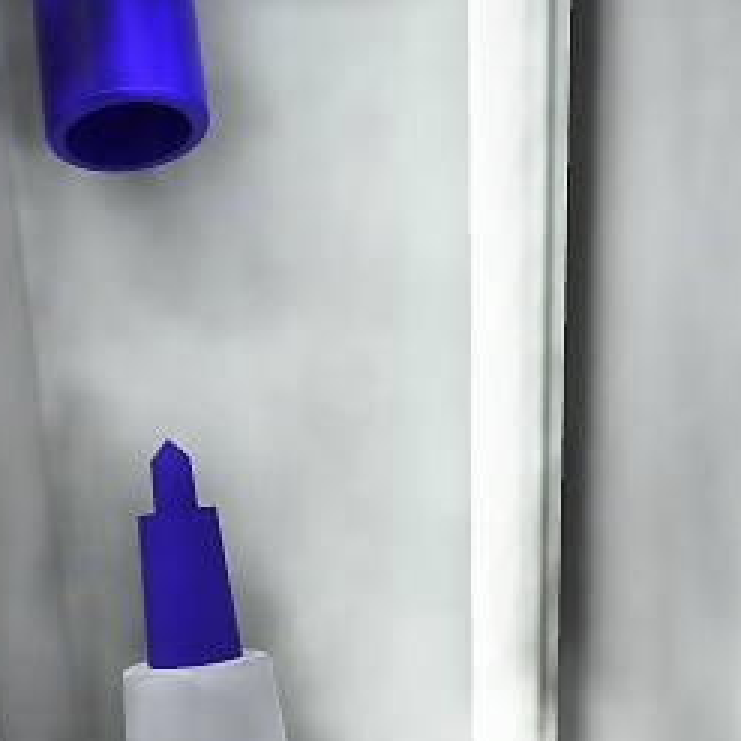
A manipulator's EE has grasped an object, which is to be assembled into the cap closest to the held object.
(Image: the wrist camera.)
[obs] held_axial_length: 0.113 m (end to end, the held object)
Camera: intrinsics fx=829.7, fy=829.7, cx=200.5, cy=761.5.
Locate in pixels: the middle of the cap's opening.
(128, 136)

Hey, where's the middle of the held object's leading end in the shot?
(167, 438)

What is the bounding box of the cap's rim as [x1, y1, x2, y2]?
[64, 102, 192, 166]

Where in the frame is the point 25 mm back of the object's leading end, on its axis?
(199, 688)

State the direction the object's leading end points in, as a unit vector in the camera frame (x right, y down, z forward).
[-0.12, -0.96, -0.24]

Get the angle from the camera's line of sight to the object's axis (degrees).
83°

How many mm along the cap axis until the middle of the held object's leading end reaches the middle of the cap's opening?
27 mm

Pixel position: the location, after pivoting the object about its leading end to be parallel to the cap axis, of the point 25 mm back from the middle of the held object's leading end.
(197, 688)

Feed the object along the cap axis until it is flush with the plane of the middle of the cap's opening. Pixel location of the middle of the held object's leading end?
(130, 125)

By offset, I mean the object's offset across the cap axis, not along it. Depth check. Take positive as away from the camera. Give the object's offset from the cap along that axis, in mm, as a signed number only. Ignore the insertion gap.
-2

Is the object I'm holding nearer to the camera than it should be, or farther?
It's nearer than it should be.

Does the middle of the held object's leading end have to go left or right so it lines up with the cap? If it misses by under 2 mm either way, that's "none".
none
